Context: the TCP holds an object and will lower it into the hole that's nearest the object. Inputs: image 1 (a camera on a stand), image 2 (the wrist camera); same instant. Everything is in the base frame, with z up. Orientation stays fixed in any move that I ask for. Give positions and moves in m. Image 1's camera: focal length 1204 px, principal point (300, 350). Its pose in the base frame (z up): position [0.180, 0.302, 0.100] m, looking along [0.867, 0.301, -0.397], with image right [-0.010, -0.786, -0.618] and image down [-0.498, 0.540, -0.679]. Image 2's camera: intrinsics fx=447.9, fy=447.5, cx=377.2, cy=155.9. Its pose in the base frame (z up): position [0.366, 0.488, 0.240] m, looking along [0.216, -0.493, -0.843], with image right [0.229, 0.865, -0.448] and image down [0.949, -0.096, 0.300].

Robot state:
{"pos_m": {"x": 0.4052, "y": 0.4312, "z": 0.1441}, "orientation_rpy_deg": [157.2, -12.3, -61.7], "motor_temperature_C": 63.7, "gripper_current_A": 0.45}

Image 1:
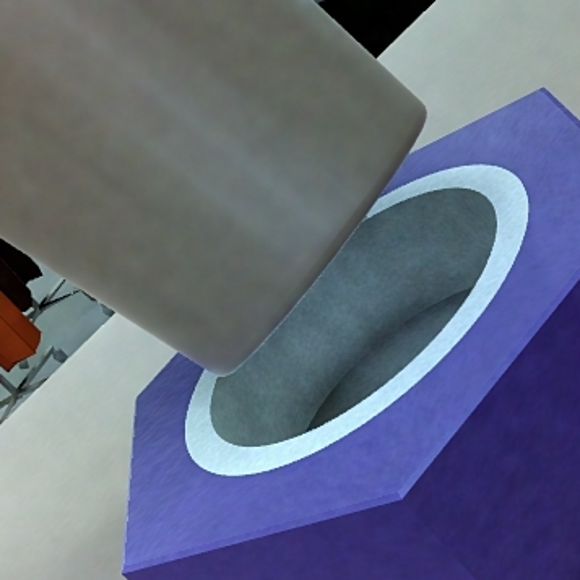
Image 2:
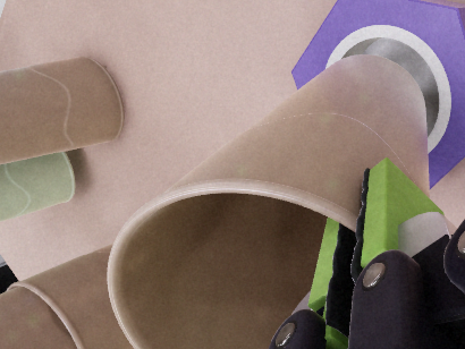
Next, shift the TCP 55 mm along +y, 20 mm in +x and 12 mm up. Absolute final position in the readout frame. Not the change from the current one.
{"x": 0.4252, "y": 0.4862, "z": 0.1561}
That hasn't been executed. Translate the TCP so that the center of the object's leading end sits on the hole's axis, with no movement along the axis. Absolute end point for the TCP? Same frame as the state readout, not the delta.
{"x": 0.4013, "y": 0.4355, "z": 0.1441}
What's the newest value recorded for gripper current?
0.45 A
